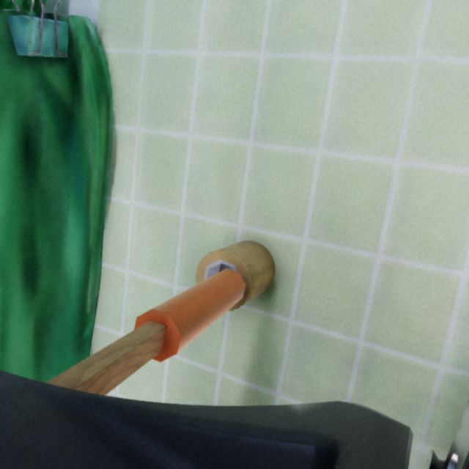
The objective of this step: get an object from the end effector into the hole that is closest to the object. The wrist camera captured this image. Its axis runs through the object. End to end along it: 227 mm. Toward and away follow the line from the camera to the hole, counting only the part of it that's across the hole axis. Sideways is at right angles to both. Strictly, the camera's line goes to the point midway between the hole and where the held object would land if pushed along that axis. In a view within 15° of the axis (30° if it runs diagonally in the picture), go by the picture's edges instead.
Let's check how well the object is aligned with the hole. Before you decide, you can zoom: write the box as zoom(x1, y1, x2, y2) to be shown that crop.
zoom(80, 160, 290, 370)
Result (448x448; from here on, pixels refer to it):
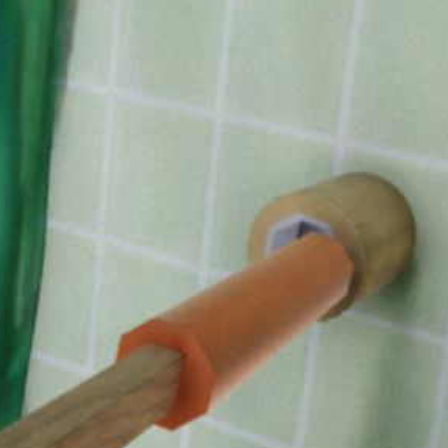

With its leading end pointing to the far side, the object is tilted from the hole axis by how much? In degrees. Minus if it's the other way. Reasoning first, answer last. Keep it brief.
If it were straight, the object would be seen about 31° from end-on
It's seen about 22° from end-on
Its tail end leans 31 - 22 = 9° to the near side, so its leading end points to the far side
Answer: 9

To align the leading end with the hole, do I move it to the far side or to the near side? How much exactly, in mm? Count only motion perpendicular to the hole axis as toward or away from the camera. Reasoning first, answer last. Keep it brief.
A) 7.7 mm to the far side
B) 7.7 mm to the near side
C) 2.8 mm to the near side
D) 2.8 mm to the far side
Leading end at (317, 269), hole at (303, 258)
Gap along the axis ≈ 9.4 mm
Pushed straight in, it lands at (335, 259)
Its miss has a component of 28.2 px to the near side
Scale that way ≈ 3.65 px/mm
Offset = 28.2 / 3.65 = 7.7 mm
Answer: A
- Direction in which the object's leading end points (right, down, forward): [0.30, -0.09, 0.95]
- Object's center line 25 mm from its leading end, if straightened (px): (261, 299)
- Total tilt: 9°
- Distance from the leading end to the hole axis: 8.6 mm
